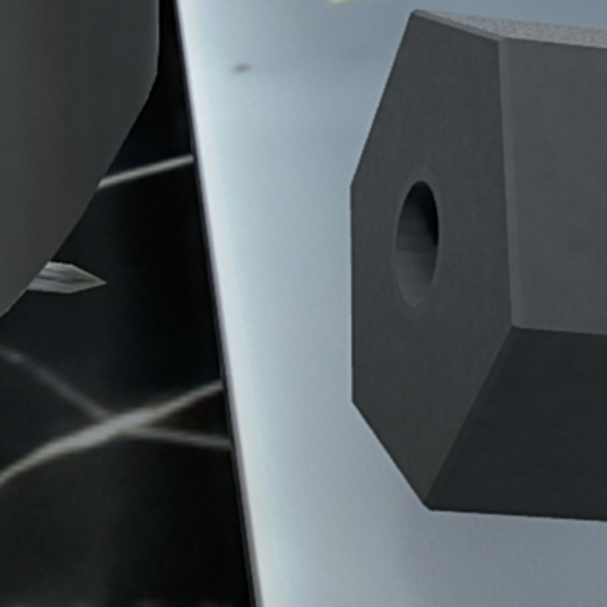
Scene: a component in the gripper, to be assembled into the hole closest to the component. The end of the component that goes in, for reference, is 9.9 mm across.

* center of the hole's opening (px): (416, 242)
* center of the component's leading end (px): (106, 283)
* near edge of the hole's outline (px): (438, 243)
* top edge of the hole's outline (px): (420, 180)
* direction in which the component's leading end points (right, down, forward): [0.99, 0.12, 0.12]
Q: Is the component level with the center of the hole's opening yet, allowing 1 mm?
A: no
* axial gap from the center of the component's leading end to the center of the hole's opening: 26.9 mm
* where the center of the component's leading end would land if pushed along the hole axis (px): (398, 307)
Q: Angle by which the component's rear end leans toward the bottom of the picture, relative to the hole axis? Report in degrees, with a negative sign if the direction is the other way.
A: -2
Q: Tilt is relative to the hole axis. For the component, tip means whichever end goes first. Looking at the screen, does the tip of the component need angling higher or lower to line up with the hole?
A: Higher
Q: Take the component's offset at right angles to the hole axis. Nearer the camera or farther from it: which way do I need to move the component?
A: Nearer the camera.
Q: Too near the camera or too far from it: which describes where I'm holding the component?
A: Too far from it.
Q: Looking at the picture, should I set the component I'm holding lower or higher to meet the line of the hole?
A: higher
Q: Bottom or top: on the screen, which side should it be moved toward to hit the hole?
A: top
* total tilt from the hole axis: 2°
